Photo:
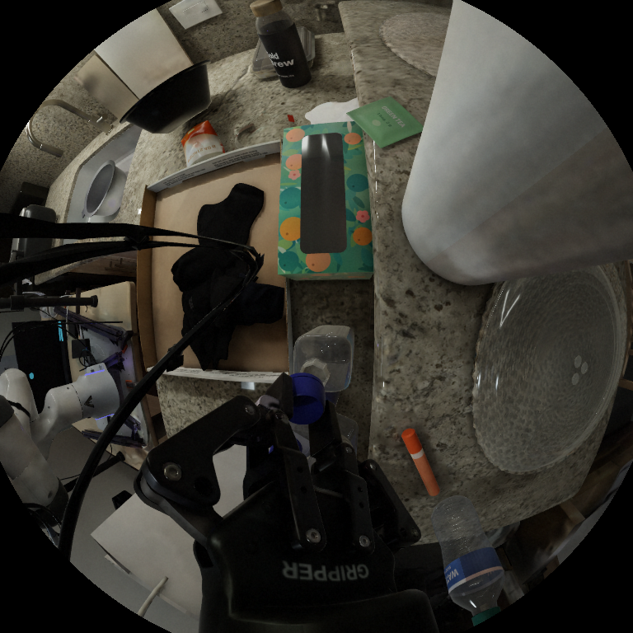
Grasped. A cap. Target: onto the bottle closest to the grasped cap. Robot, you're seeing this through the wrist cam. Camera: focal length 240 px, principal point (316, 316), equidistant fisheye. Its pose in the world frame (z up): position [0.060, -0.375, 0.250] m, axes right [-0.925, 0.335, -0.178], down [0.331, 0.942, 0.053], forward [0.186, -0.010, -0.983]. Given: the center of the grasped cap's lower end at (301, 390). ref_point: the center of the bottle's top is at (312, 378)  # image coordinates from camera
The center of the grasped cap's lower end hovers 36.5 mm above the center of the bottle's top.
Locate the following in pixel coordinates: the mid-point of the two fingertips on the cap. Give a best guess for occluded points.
(300, 397)
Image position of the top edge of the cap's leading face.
(301, 371)
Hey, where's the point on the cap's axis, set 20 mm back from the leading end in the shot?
(303, 409)
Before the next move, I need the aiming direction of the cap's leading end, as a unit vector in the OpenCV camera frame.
[-0.09, -0.32, 0.94]
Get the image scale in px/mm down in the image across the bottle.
1.1
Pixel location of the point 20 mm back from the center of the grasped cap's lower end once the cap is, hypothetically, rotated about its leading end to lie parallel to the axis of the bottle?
(294, 401)
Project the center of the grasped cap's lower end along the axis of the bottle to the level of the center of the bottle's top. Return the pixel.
(312, 375)
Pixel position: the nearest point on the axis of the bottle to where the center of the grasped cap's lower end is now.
(302, 393)
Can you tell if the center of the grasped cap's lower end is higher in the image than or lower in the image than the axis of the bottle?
Higher
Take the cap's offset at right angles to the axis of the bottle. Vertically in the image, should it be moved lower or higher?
Lower
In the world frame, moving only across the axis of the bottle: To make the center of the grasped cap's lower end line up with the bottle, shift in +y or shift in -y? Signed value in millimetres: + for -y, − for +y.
-2
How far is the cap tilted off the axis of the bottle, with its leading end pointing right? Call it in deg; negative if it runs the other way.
-15
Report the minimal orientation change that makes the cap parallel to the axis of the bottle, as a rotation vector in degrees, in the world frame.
[20, 9, 0]
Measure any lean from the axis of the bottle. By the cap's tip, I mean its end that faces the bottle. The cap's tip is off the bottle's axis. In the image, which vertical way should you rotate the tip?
Down
